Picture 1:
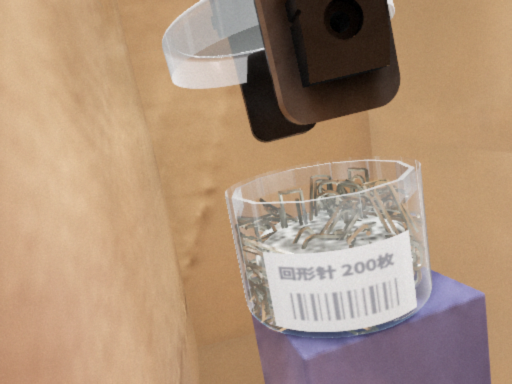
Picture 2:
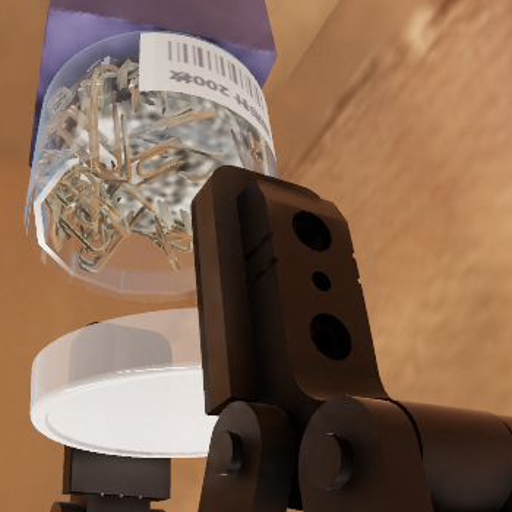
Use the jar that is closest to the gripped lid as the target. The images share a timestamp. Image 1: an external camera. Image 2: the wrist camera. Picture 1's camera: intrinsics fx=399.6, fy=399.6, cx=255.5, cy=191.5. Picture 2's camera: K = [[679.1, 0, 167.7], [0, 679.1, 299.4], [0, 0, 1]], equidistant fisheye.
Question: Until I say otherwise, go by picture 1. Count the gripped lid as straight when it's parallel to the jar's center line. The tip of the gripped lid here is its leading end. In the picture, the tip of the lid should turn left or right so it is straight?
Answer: left

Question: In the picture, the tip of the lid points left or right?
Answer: right

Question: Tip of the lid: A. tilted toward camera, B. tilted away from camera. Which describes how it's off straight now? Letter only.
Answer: A

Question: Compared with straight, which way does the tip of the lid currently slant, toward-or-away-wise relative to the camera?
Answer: Toward the camera

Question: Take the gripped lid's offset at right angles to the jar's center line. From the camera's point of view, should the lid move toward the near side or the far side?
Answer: Toward the far side.

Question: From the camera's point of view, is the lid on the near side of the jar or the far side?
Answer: The near side.
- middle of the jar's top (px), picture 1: (318, 178)
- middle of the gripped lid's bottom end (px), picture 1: (280, 53)
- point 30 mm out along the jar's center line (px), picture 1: (303, 70)
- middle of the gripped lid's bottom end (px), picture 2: (192, 375)
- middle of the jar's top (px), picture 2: (154, 227)
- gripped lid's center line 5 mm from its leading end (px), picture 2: (194, 401)
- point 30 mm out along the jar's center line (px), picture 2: (154, 353)
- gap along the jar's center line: 34.8 mm
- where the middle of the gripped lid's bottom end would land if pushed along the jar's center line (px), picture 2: (187, 225)
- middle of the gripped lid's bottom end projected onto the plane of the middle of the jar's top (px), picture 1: (300, 184)

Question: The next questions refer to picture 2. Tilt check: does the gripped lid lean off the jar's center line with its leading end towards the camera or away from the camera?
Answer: towards

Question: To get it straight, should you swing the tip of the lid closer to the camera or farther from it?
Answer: farther
